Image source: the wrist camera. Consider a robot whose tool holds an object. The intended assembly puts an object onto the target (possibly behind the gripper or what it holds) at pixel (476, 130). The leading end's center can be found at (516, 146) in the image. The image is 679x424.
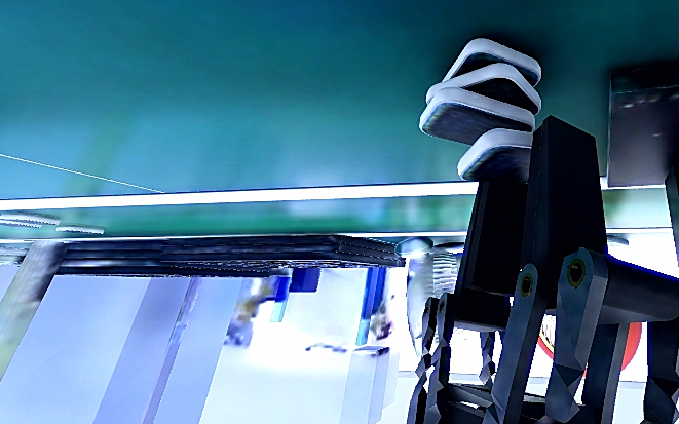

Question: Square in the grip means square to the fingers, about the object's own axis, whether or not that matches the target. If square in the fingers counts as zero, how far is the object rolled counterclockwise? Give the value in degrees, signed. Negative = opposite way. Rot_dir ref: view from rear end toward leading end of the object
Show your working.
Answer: Across its leading end, its midline runs from (474, 142) to (551, 150)
Square in the fingers, that would run from (474, 141) to (551, 150)
So it's rolled about 0°
Answer: 0

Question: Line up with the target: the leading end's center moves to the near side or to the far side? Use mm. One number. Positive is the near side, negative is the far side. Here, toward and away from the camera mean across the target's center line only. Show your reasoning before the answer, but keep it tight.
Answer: Leading end at (516, 146), target at (476, 130)
Gap along the axis ≈ 8.4 mm
Pushed straight on, it lands at (516, 130)
Its miss has a component of 2.5 px to the near side
Scale that way ≈ 0.97 px/mm
Offset = 2.5 / 0.97 = 2.6 mm
Answer: -2.6

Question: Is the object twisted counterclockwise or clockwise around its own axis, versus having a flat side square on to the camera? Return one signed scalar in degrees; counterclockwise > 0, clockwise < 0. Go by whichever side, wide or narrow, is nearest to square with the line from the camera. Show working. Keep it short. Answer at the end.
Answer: Across its leading end, its midline runs from (474, 142) to (551, 150)
Square to the camera, that would run from (471, 155) to (560, 138)
So it's rolled about 35° clockwise
Answer: -35

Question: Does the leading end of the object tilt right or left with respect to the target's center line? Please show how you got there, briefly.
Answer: Leading end at (516, 146)
10 mm back along its center line: (519, 166)
If it were straight, that would be at (515, 167)
The difference has a component of 4.0 px right
At about 2.26 px/mm, that's 4.0 / 2.26 = 1.8 mm
Its rear end leans asin(1.8 / 10) = 10° that way, so its leading end points left
Answer: left

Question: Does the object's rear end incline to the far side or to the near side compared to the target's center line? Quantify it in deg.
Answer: 3 degrees to the near side

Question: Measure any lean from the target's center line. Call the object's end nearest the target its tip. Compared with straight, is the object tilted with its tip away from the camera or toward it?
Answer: It's tilted with its tip away from the camera.

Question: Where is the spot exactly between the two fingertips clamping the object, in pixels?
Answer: (530, 161)

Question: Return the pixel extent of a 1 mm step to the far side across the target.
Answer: 1.0

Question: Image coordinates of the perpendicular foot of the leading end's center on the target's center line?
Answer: (475, 147)

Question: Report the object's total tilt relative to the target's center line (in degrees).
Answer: 10
